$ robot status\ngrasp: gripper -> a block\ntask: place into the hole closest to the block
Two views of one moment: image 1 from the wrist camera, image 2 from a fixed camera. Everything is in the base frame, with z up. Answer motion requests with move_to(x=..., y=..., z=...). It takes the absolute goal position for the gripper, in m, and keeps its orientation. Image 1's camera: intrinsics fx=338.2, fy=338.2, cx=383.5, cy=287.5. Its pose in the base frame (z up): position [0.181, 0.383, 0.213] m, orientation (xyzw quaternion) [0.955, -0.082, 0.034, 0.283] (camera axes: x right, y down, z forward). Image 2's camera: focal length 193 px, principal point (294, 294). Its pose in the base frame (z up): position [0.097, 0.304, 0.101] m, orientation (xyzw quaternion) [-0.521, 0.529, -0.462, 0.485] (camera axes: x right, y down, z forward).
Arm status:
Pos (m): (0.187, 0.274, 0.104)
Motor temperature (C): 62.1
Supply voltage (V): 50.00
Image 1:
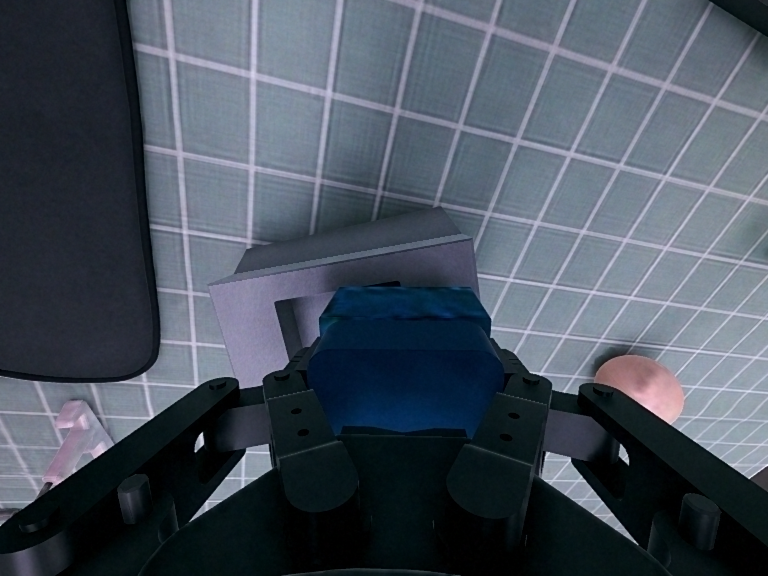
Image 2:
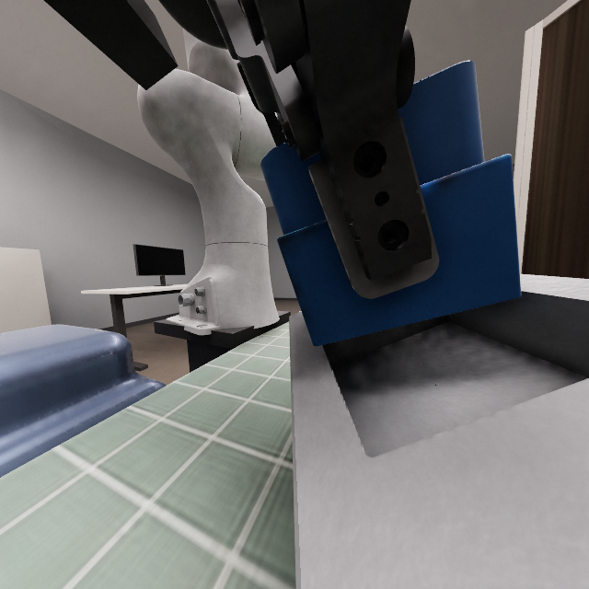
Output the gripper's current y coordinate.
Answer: 0.274

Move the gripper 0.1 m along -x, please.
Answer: move_to(x=0.087, y=0.274, z=0.104)

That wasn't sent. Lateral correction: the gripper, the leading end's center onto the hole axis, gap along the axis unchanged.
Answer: move_to(x=0.159, y=0.274, z=0.101)
